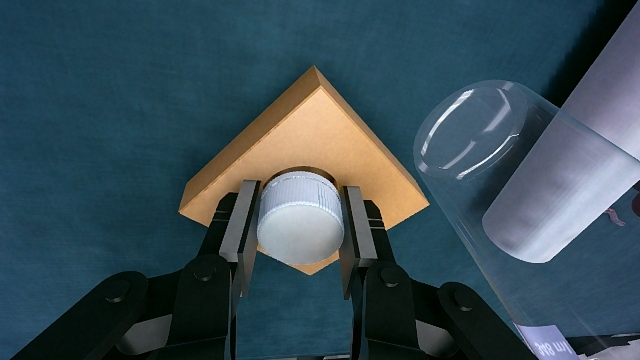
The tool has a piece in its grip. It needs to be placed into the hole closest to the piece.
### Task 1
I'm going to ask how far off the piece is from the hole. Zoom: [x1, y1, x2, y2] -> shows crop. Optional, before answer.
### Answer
[240, 120, 380, 260]
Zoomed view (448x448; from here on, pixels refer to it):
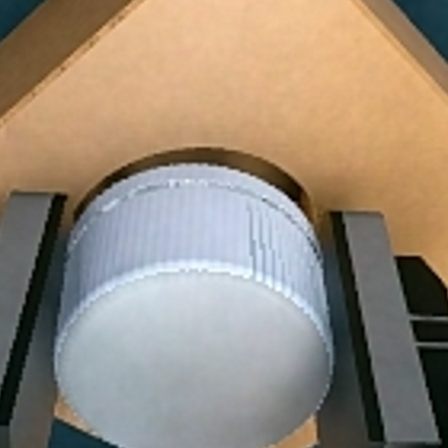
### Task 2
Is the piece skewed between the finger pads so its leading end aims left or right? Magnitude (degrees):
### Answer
0°
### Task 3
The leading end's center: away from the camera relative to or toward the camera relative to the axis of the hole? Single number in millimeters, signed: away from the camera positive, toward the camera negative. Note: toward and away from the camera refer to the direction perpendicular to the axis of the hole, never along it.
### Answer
-2.3
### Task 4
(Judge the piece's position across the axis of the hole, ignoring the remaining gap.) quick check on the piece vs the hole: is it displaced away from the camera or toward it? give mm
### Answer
toward the camera, 2.3 mm
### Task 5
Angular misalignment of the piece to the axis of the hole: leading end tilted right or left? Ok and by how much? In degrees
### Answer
Right, 6°
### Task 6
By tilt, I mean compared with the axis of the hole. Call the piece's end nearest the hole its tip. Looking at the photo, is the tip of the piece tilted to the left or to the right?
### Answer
To the right.
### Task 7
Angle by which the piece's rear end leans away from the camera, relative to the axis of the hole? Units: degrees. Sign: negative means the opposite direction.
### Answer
-8
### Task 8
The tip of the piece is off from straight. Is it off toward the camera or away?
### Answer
away
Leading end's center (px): (194, 269)
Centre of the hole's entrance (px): (193, 247)
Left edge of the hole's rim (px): (65, 264)
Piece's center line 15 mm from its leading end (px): (191, 353)
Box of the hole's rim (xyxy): [64, 147, 318, 329]
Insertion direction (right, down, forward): [-0.15, -0.66, 0.74]
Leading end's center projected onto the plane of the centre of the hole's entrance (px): (190, 235)
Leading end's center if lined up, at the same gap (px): (198, 281)
